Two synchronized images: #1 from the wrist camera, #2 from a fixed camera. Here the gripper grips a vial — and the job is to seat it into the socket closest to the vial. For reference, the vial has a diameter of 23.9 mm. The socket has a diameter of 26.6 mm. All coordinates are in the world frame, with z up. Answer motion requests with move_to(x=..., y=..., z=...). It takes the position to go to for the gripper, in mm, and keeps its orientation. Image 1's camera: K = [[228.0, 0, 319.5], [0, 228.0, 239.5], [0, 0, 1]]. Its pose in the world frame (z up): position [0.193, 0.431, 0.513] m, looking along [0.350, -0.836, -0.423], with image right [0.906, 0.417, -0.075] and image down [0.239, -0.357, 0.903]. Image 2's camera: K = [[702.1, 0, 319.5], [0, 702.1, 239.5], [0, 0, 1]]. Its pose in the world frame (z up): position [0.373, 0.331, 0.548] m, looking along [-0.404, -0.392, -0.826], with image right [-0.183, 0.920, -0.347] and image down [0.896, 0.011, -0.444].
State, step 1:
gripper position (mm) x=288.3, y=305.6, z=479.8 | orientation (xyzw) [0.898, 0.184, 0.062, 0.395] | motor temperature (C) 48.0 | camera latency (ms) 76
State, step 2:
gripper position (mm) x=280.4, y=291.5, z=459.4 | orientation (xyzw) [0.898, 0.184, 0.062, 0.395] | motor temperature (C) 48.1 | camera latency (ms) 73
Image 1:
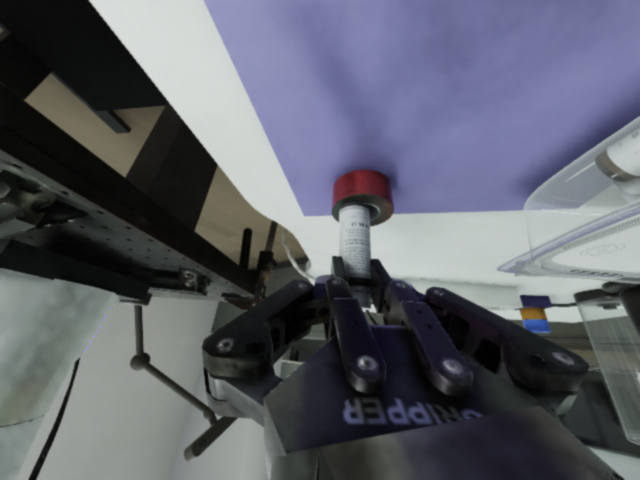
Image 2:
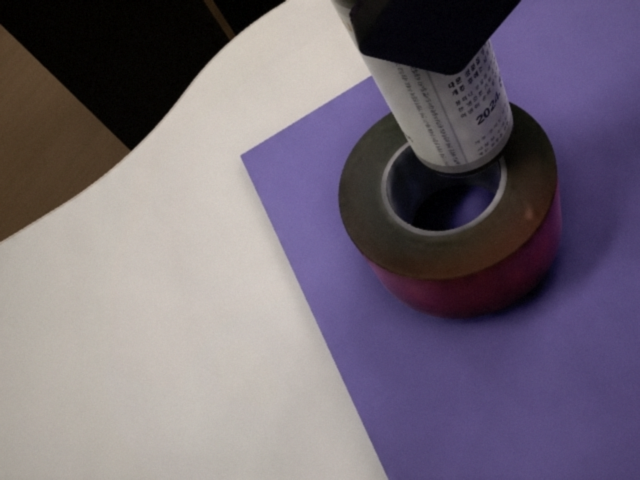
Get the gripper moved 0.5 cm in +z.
move_to(x=280.4, y=291.5, z=464.4)
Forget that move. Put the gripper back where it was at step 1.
move_to(x=288.3, y=305.6, z=479.8)
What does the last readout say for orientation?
[0.898, 0.184, 0.062, 0.395]
